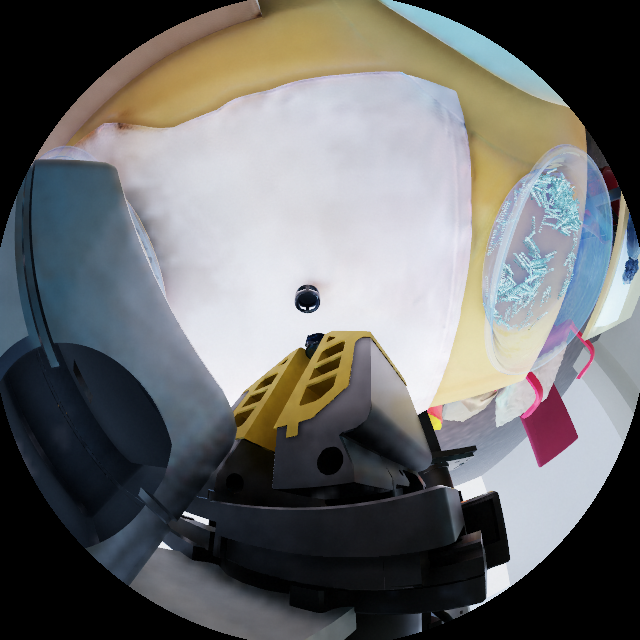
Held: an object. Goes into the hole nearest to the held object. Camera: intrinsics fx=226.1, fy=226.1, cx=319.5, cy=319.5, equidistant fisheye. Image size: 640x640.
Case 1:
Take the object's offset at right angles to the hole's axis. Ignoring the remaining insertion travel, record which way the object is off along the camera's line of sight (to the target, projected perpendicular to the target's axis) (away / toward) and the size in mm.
Away, 3.5 mm

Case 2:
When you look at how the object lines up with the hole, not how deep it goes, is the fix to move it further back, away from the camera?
No

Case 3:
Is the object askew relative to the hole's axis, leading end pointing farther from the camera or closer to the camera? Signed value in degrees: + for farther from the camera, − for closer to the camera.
-5

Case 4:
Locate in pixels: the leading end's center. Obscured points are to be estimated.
(318, 342)

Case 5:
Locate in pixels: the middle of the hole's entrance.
(307, 302)

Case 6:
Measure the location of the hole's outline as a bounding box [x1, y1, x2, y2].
[296, 293, 318, 311]

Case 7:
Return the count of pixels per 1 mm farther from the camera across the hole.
1.4

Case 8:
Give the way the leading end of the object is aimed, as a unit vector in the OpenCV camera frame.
[0.00, -0.63, 0.78]

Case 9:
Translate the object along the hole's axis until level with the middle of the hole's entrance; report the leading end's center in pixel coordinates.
(317, 307)
